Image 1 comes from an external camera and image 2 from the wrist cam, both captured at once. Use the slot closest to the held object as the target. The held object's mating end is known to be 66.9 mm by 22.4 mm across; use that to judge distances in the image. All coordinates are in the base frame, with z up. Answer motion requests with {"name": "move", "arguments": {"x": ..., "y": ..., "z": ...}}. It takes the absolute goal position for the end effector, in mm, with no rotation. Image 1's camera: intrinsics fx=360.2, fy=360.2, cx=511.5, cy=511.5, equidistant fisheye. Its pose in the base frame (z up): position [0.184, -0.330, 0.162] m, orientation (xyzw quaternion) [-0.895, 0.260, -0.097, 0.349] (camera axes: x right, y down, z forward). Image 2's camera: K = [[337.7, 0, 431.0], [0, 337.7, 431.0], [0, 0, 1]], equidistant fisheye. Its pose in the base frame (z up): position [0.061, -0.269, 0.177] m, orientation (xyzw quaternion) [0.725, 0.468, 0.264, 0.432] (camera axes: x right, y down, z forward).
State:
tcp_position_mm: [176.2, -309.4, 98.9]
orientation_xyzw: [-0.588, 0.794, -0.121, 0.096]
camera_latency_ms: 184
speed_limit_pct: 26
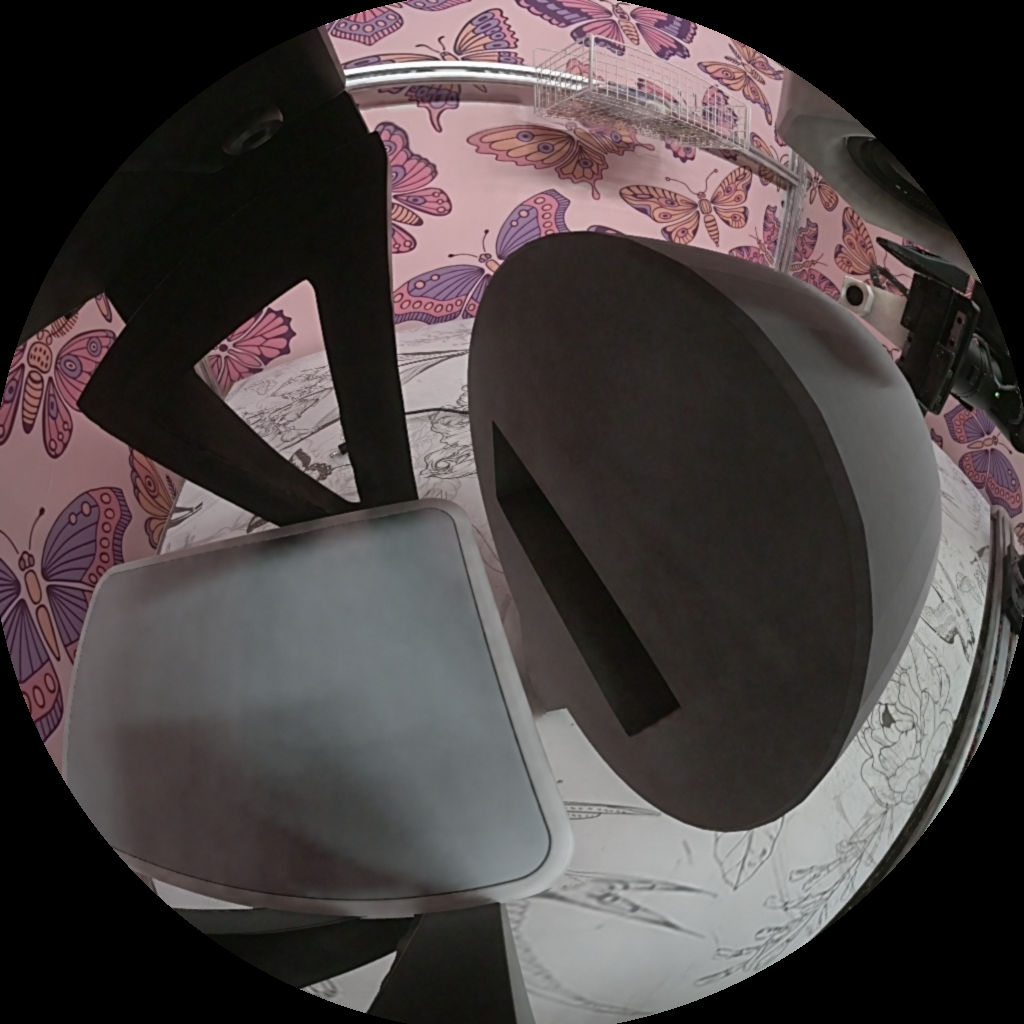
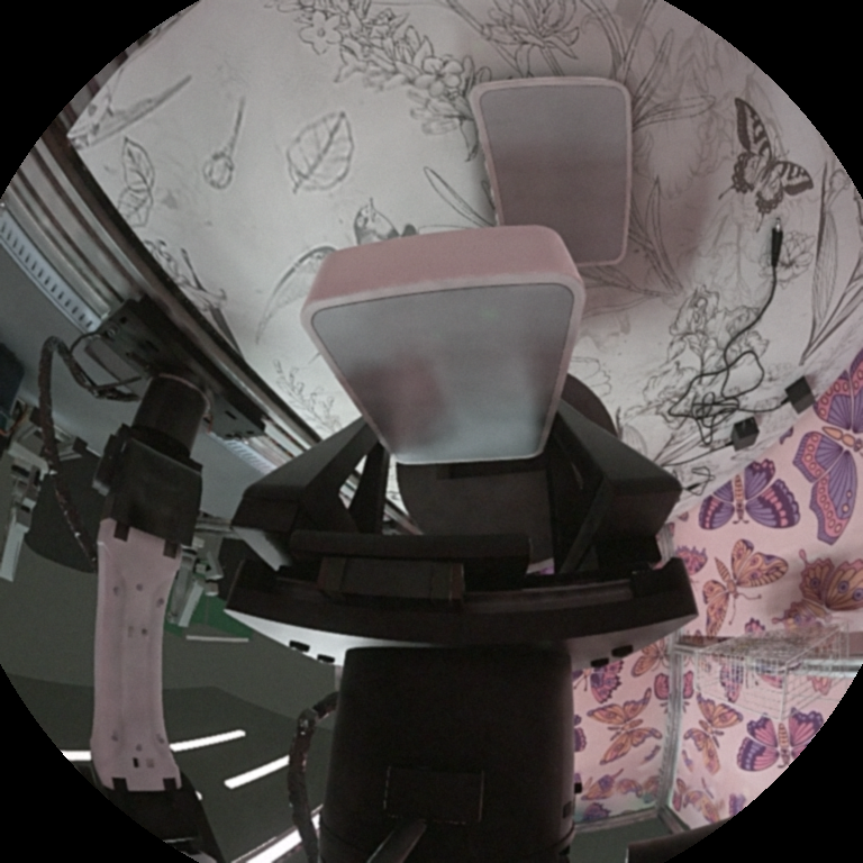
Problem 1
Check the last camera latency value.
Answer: 184 ms
